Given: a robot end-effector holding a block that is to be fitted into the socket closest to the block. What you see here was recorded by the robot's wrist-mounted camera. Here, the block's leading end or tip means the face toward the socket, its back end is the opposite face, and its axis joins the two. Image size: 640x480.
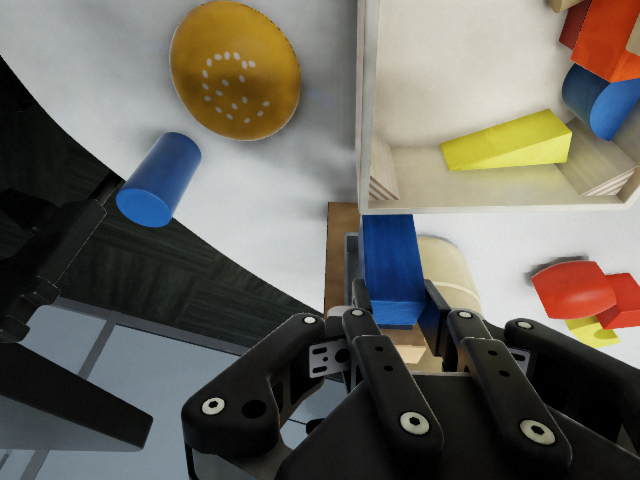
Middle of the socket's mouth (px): (374, 274)
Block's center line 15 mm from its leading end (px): (387, 262)
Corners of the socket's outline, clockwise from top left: (346, 235), (395, 237), (408, 324), (347, 321)
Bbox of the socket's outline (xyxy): [346, 235, 408, 324]
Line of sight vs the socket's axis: 38°
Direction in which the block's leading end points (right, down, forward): [0.02, 0.58, 0.81]
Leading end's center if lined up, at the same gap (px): (375, 270)
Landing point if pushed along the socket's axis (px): (382, 280)

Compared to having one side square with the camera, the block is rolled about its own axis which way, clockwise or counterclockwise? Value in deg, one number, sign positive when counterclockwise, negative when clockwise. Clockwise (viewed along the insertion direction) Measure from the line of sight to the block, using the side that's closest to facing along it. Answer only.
19

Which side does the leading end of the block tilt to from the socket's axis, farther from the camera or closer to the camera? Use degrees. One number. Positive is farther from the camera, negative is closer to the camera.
7

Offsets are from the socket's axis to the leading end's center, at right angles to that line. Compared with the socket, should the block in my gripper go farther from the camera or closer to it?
It should go farther from the camera.

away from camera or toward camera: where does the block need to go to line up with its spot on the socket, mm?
away from camera, 2.4 mm
